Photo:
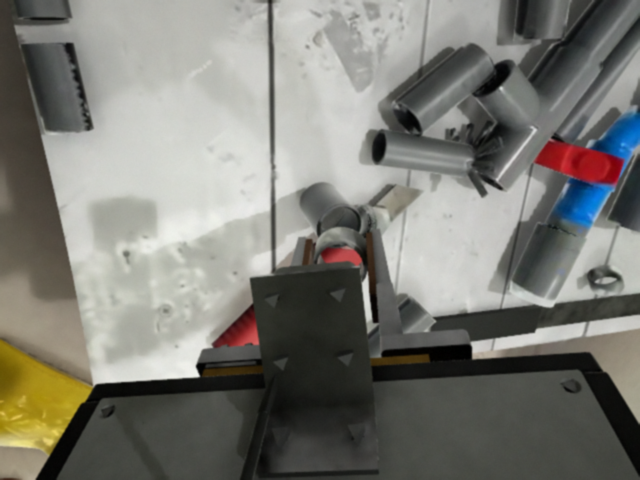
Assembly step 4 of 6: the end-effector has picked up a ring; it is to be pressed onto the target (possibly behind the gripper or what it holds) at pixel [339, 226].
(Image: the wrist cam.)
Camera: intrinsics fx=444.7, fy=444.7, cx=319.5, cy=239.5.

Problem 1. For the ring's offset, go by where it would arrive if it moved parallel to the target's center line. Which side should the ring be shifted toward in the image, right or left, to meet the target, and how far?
Right, 4.1 mm

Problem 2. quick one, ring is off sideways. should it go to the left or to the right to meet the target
to the right

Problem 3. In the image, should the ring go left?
No

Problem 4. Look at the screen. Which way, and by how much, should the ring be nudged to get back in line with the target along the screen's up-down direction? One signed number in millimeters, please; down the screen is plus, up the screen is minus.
-5.6 mm

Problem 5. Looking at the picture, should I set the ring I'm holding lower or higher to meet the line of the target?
higher

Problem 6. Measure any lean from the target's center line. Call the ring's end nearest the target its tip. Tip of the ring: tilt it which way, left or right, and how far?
21° to the left
